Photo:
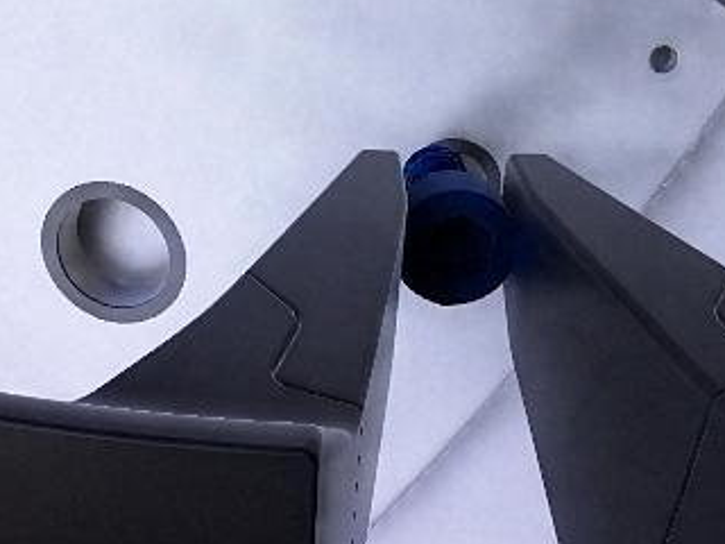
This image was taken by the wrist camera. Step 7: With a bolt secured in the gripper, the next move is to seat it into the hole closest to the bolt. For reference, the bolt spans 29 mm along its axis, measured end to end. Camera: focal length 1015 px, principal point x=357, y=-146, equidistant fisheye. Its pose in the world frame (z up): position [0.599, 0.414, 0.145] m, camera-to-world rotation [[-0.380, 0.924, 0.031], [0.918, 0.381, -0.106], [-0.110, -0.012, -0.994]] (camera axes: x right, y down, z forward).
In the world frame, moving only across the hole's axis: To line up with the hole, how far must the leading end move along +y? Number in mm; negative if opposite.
3.3
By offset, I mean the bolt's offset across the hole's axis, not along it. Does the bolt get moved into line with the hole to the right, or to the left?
right
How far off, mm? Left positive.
2.6 mm
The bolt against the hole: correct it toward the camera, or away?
away
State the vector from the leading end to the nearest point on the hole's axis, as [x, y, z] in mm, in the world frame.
[1.7, 3.3, 0.0]
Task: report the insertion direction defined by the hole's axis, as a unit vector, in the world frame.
[0.00, 0.00, -1.00]
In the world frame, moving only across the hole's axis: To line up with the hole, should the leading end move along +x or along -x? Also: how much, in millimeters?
+x, 1.7 mm
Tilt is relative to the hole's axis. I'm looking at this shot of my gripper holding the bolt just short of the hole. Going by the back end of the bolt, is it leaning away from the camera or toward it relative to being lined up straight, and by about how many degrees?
Toward the camera, 3°
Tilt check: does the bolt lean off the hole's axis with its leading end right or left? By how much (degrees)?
left, 7 degrees
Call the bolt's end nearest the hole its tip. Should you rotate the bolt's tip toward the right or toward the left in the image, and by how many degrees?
Toward the right, 7°
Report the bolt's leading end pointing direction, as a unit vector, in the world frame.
[0.08, -0.09, -0.99]
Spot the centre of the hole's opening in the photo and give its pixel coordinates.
x=453, y=184
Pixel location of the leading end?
x=433, y=175
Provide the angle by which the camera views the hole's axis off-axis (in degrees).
18 degrees
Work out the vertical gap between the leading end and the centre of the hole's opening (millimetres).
5.1 mm
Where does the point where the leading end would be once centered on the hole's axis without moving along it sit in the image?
x=452, y=196
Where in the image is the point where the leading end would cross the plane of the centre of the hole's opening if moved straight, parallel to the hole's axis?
x=434, y=163
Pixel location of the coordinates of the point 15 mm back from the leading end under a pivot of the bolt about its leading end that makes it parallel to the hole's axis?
x=428, y=214
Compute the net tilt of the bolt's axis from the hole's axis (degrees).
7 degrees
